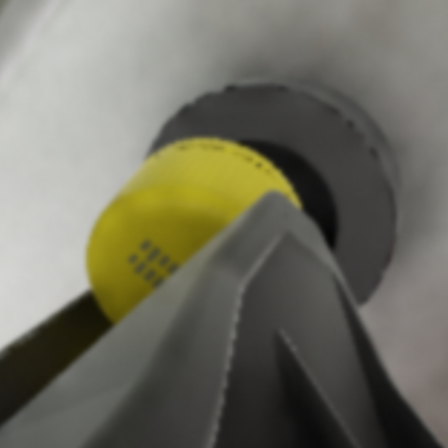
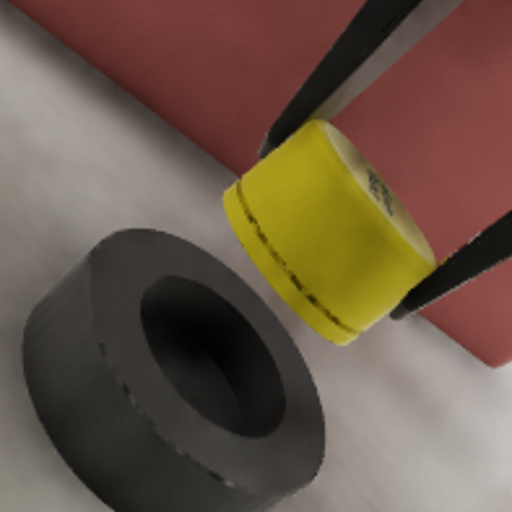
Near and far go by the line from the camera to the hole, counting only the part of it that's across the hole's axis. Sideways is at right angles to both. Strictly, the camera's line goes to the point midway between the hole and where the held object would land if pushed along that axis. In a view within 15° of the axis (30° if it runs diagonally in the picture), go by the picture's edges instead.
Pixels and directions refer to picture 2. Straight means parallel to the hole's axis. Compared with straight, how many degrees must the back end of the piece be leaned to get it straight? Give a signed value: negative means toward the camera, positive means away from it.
-12°

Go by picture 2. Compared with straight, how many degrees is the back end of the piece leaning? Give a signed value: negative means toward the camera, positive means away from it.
+12°

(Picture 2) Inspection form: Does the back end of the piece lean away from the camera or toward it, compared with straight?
The back end leans 12° away from the camera.

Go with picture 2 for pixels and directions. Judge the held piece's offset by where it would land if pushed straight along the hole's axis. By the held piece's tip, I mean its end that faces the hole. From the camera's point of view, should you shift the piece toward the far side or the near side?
The far side

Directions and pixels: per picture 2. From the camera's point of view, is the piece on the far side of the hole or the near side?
The near side

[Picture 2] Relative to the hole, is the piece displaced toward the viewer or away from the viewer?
Toward the viewer

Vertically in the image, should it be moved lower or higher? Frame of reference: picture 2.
Lower

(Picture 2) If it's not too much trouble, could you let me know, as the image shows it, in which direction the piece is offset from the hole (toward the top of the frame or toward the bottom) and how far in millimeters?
Toward the top of the frame, 3.7 mm

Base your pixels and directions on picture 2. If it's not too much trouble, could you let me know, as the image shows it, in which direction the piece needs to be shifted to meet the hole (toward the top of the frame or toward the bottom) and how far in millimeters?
Toward the bottom of the frame, 3.7 mm
